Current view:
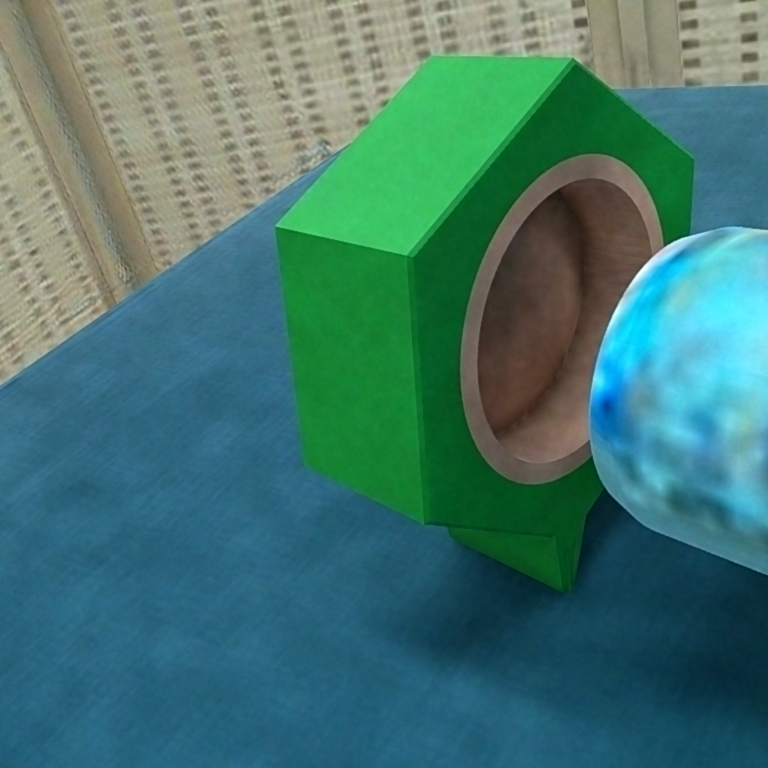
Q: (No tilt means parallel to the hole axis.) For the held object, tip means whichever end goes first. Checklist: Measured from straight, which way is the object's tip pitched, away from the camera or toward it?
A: The tip is pitched 1.9° away from the camera.
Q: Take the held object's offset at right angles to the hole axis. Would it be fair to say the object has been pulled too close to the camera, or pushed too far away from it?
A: pushed
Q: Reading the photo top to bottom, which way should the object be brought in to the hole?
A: Toward the top
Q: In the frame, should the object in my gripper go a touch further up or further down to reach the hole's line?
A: up
